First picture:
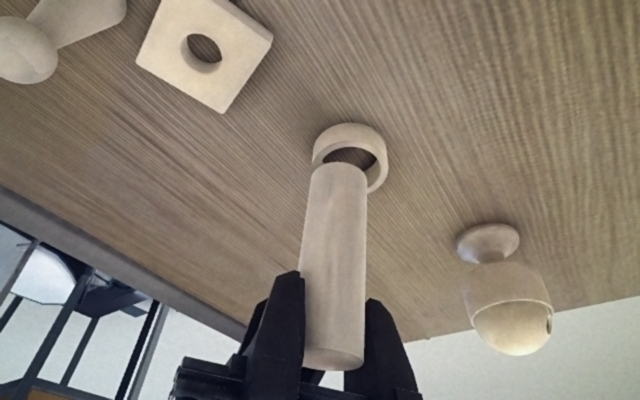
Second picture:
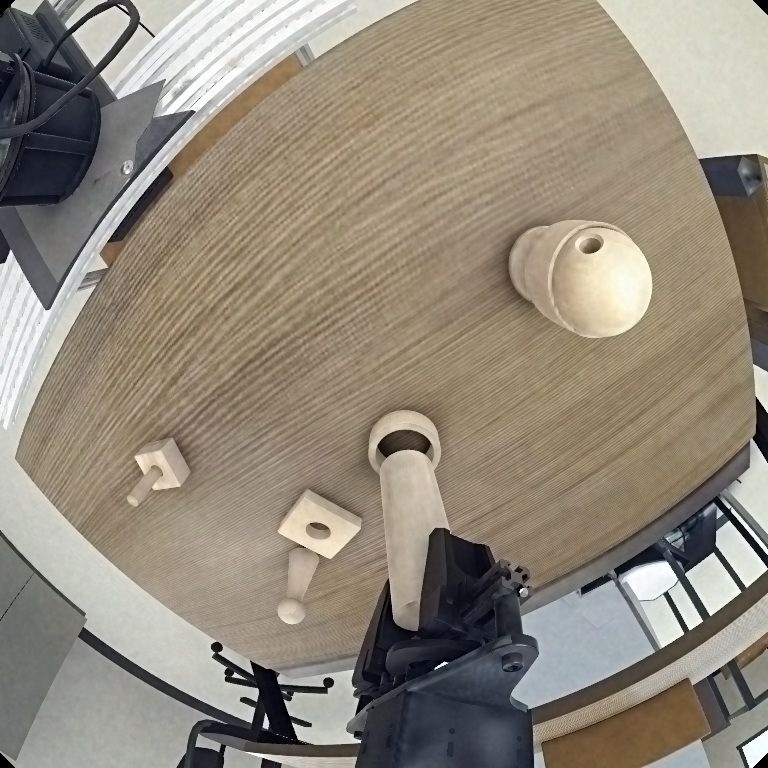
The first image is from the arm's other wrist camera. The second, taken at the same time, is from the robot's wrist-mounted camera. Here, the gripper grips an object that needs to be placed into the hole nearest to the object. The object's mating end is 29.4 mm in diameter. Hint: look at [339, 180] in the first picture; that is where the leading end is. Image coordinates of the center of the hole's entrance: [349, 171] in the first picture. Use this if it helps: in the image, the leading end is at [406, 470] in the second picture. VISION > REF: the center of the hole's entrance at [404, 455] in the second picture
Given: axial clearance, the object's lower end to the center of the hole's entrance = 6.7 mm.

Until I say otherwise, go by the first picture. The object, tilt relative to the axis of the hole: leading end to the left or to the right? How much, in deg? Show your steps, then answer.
Leading end at [339, 180]
50 mm back along its center line: [332, 265]
If it were straight, that would be at [338, 260]
The difference has a component of 6.2 px to the left
At about 2.29 px/mm, that's 6.2 / 2.29 = 2.7 mm
Its back end leans asin(2.7 / 50) = 3° that way, so its leading end points to the right
Answer: 3° right
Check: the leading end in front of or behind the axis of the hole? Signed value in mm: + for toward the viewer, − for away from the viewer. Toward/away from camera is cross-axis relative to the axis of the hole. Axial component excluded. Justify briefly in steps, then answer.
The first picture: leading end at [339, 180], hole at [349, 171]
The second picture: leading end at [406, 470], hole at [404, 455]
Let g be the gap along the axis, d the offset away from the first picture's camera, and s the offset to the right in the first picture
s ≈ -5.6 mm
In the first picture it looks 4.6 mm out along the axis: 0.67 g + 0.74 d + 0.02 s = 4.6
In the second picture it looks 0.4 mm across the axis (right is positive): 1.0 d - 0.03 s = 0.4
Solving: g = 6.8 mm, d = 0.2 mm
Answer: -0.2
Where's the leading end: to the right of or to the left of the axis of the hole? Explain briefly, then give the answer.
Leading end at [339, 180], hole at [349, 171]
Gap along the axis ≈ 6.7 mm
Pushed straight in, it lands at [339, 171]
Its miss has a component of 10.5 px to the left
Scale that way ≈ 1.86 px/mm
Offset = 10.5 / 1.86 = 5.6 mm
Answer: Left
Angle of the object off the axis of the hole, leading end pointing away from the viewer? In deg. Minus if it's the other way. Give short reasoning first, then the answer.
If it were straight, the object would be seen about 44° from end-on
It's seen about 49° from end-on
Its back end leans 49 - 44 = 5° away from the viewer, so its leading end points toward the viewer
Answer: -5
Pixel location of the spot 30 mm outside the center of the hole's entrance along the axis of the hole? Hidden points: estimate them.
[350, 213]
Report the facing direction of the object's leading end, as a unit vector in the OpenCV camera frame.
[0.09, -0.78, 0.61]
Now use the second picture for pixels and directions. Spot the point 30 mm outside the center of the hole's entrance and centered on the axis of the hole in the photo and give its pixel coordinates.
[406, 489]
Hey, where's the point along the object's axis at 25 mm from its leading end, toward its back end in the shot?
[411, 501]
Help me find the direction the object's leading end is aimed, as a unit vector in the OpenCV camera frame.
[-0.07, -0.44, 0.90]
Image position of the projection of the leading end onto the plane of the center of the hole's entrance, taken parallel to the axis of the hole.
[405, 463]
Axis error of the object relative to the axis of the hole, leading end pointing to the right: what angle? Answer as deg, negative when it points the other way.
-5
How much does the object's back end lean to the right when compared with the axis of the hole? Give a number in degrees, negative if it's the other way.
5
